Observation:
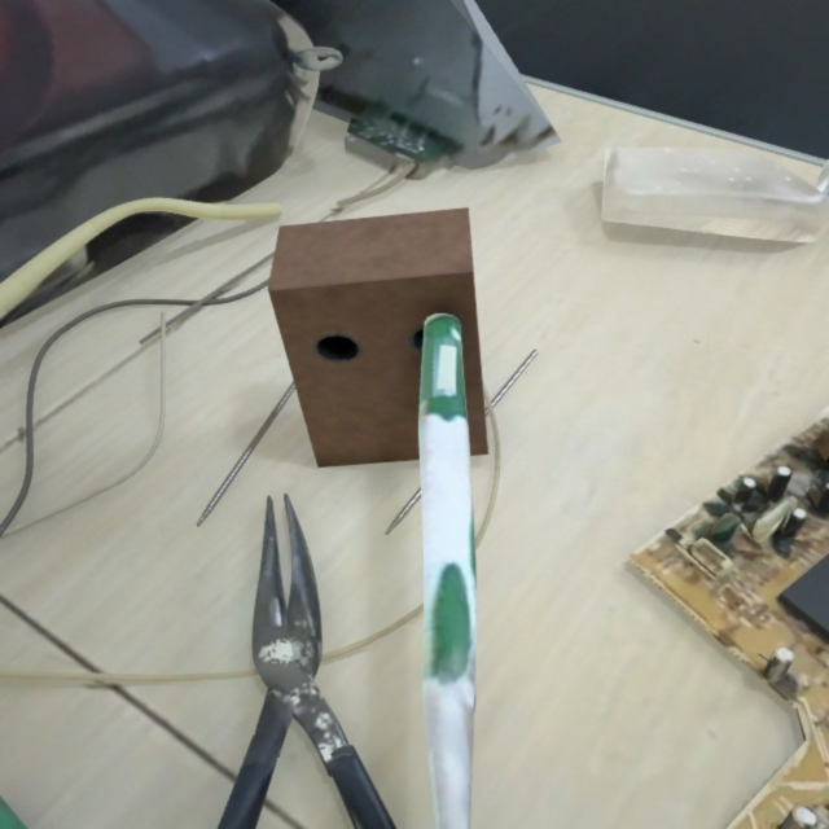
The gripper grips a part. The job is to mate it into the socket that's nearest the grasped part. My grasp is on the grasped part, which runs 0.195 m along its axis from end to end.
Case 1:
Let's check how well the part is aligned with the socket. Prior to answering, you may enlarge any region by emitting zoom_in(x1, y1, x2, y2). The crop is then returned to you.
zoom_in(330, 260, 540, 470)
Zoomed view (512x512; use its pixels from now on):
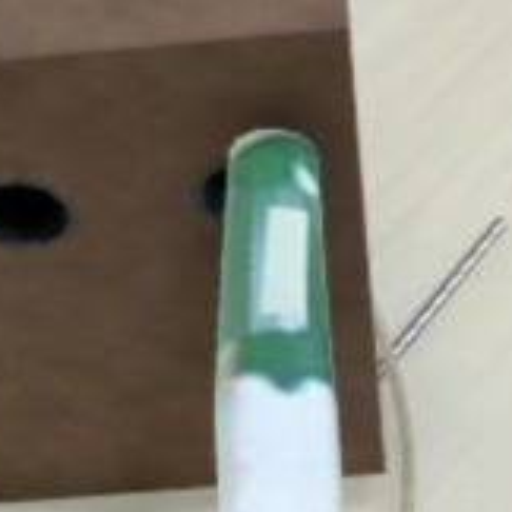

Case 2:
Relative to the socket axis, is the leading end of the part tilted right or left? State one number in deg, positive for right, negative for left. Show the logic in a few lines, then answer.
Leading end at (273, 153)
30 mm back along its center line: (277, 339)
If it were straight, that would be at (279, 317)
The difference has a component of 2.6 px left
At about 8.65 px/mm, that's 2.6 / 8.65 = 0.3 mm
Its back end leans asin(0.3 / 30) = 1° that way, so its leading end points right
=> 1

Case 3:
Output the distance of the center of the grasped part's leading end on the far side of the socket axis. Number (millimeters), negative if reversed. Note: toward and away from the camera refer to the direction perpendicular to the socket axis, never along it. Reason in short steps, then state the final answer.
Leading end at (273, 153), socket at (252, 195)
Gap along the axis ≈ 2.1 mm
Pushed straight in, it lands at (273, 143)
Its miss has a component of 51.2 px toward the camera
Scale that way ≈ 6.14 px/mm
Offset = 51.2 / 6.14 = 8.3 mm
=> -8.3

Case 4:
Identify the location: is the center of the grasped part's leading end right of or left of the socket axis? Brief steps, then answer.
Leading end at (273, 153), socket at (252, 195)
Gap along the axis ≈ 2.1 mm
Pushed straight in, it lands at (273, 143)
Its miss has a component of 22.3 px right
Scale that way ≈ 7.89 px/mm
Offset = 22.3 / 7.89 = 2.8 mm
=> Right

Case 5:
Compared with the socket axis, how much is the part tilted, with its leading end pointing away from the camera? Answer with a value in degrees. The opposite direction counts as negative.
-7

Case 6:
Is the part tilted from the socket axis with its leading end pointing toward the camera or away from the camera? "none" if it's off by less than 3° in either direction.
Toward

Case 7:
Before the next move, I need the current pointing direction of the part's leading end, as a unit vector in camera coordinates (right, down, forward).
[0.00, -0.78, 0.62]

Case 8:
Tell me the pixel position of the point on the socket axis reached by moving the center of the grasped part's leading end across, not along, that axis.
(252, 205)

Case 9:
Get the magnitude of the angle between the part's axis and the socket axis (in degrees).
7°
